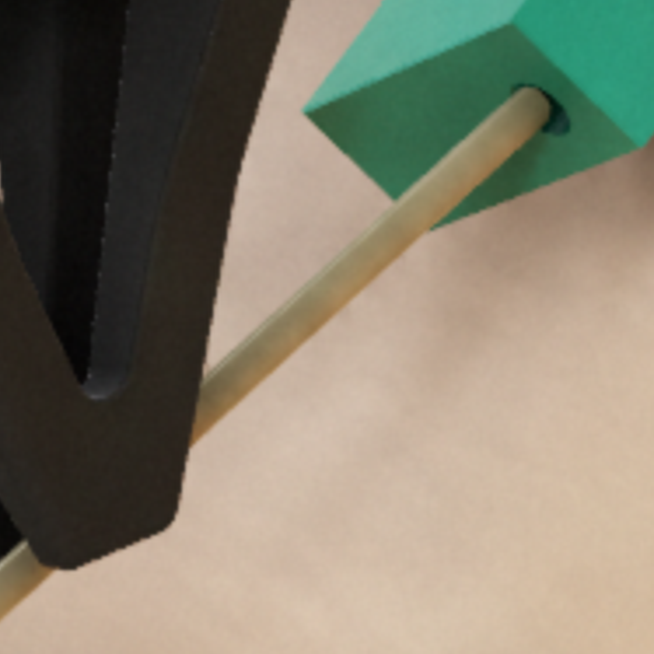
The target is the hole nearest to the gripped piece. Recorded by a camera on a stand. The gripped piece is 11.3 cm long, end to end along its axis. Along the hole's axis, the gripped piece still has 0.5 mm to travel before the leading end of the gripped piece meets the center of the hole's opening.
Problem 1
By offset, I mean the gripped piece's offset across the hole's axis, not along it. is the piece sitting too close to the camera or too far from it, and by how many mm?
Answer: too close to the camera, 2 mm

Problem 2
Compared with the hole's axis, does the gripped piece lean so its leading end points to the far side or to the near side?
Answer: far side

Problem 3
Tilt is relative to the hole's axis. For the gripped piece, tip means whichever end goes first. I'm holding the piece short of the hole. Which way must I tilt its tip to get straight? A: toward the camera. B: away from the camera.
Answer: A

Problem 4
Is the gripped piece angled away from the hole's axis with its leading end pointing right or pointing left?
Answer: right

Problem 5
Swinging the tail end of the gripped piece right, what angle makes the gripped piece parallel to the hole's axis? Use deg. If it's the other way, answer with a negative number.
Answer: 9

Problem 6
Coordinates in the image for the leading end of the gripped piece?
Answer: (537, 101)

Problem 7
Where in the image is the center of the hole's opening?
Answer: (540, 109)

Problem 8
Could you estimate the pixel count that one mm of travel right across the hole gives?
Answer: 10.2

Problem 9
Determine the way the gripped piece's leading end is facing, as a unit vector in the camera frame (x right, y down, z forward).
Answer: [0.61, -0.56, 0.56]

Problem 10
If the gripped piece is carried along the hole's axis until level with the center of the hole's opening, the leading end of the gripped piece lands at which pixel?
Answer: (539, 98)

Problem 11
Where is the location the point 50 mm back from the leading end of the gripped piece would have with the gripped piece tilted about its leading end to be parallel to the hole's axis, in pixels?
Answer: (263, 477)

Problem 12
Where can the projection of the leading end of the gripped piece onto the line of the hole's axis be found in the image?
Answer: (537, 112)

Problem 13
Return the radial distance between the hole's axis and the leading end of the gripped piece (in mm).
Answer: 2 mm
